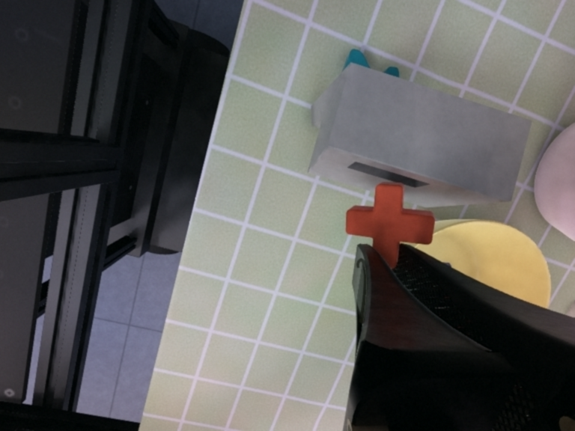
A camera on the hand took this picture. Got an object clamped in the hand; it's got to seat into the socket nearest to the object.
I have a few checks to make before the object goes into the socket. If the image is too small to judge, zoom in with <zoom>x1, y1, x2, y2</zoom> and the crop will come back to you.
<zoom>300, 100, 470, 270</zoom>
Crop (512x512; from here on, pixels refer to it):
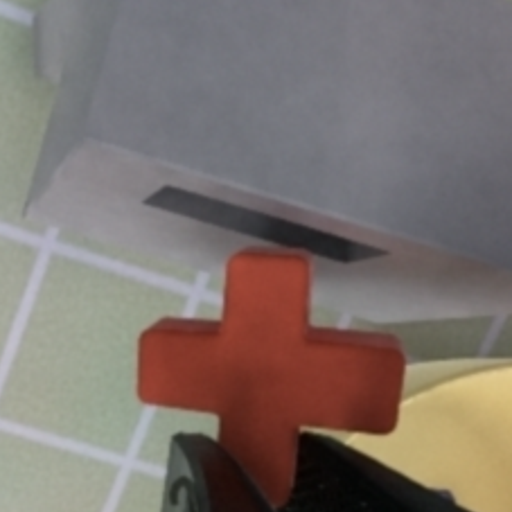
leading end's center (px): x=272, y=249
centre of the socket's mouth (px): x=261, y=226
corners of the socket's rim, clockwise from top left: x=139, y=202, x=167, y=184, x=395, y=252, x=344, y=263
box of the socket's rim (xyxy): [139, 184, 395, 263]
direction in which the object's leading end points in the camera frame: [-0.01, -0.98, -0.21]
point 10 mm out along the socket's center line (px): x=242, y=296
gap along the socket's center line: 0.0039 m
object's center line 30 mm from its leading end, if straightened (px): x=211, y=471
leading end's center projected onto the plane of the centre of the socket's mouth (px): x=280, y=221

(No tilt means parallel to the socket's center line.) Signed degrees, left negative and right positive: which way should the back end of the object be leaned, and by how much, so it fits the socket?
-11°

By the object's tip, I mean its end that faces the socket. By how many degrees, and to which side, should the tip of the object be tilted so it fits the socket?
11° to the right

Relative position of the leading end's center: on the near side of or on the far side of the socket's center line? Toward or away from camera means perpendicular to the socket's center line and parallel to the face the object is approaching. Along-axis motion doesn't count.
near side

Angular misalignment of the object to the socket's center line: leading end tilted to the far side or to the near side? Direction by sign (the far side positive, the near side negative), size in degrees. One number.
-18

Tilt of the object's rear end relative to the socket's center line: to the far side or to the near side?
far side

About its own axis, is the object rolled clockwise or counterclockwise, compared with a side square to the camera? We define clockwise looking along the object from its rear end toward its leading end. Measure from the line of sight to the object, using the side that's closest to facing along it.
counterclockwise

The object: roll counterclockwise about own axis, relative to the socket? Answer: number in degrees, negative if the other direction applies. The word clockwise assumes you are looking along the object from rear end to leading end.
28
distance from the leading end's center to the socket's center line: 0.0051 m
